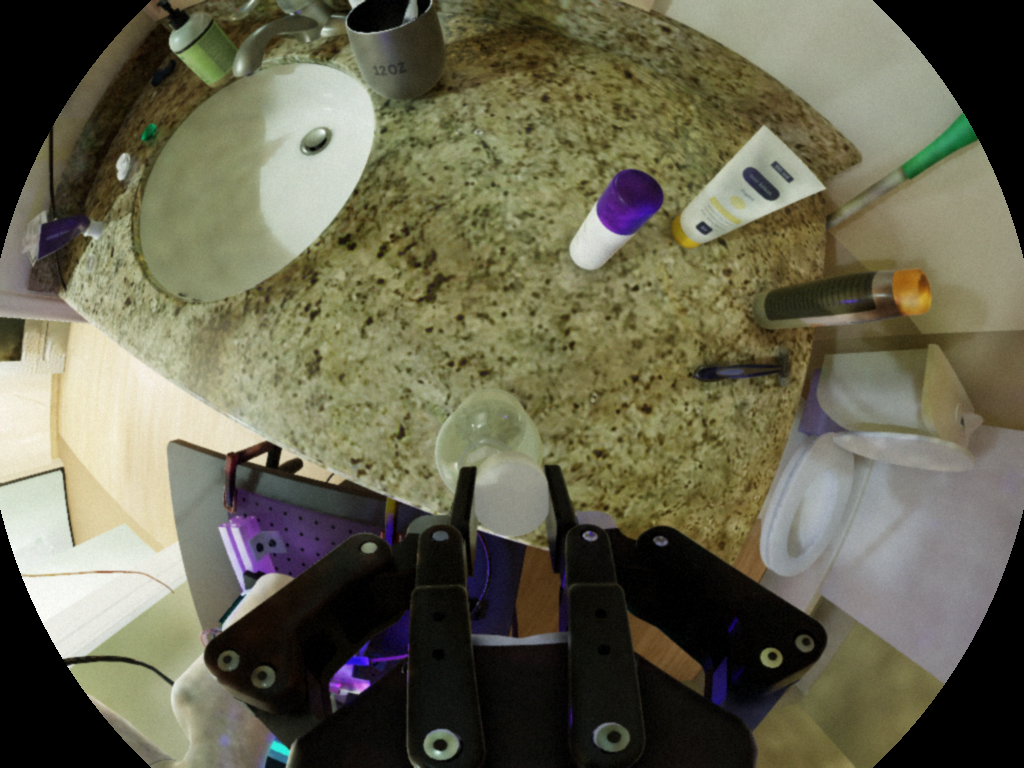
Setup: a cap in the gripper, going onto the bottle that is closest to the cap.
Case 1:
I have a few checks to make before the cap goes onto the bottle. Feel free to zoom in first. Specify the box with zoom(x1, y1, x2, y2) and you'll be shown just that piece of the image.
zoom(420, 390, 590, 560)
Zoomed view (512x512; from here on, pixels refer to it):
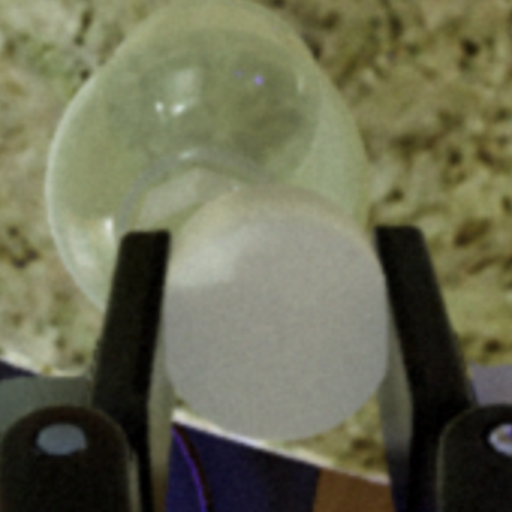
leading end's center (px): (271, 288)
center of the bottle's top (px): (202, 268)
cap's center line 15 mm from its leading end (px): (276, 326)
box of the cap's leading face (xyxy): [161, 182, 380, 389]
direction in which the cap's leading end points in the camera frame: [-0.05, -0.02, 1.00]
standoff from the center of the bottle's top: 15.4 mm
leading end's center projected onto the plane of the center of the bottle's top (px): (267, 254)
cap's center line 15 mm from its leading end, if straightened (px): (275, 330)

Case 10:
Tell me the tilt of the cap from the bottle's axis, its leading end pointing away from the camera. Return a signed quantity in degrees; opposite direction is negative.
2

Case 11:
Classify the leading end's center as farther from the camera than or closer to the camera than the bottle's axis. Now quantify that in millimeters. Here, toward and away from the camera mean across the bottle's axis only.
closer, 2.2 mm
